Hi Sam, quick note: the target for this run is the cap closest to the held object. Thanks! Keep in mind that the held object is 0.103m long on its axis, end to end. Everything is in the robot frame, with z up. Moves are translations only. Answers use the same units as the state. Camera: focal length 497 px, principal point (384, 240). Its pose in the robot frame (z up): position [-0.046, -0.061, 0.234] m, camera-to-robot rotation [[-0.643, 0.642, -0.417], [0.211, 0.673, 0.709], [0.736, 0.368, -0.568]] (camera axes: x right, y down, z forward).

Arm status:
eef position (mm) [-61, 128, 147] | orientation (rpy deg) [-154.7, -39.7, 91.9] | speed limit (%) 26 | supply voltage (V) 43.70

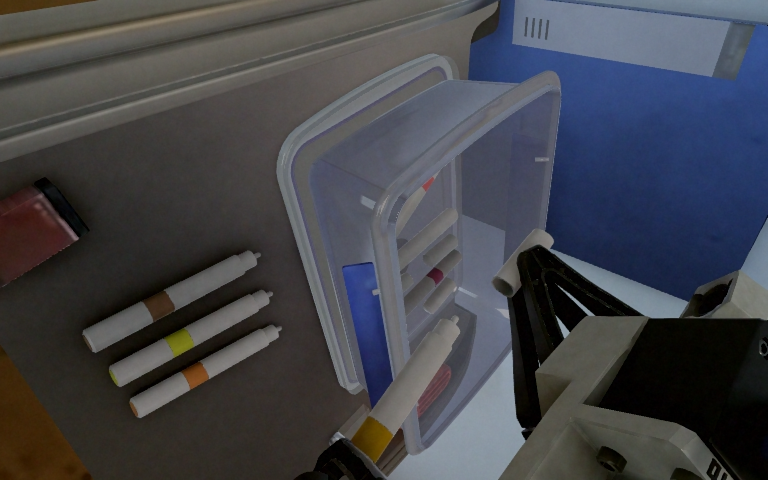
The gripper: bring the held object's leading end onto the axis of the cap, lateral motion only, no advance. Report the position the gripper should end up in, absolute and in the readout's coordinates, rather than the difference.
[-61, 133, 153]
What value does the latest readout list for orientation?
[-154.7, -39.7, 91.9]
